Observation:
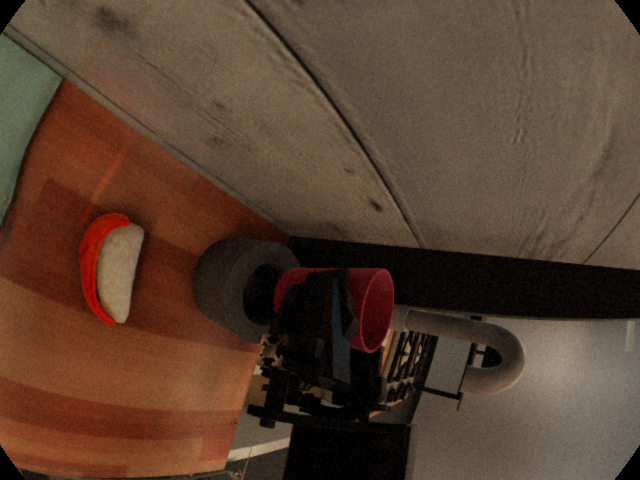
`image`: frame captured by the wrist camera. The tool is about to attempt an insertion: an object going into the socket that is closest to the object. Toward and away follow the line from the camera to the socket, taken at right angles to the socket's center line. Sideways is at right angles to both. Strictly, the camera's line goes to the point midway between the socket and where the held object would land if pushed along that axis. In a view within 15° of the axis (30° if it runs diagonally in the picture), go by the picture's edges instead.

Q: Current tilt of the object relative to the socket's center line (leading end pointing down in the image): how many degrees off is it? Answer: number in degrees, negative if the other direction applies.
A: 3.9
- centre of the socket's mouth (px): (268, 294)
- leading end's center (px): (292, 296)
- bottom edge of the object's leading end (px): (286, 323)
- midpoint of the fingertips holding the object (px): (347, 298)
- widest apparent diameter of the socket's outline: 65 px
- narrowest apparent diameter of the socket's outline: 47 px
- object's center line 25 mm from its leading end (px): (328, 302)
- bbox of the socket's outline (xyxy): [242, 262, 291, 325]
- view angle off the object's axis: 50.1°
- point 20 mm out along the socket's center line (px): (291, 302)
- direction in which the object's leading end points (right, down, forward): [-0.82, -0.02, 0.58]
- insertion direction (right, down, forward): [-0.79, -0.08, 0.61]
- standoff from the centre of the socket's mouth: 18.4 mm
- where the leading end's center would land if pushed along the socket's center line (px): (271, 289)
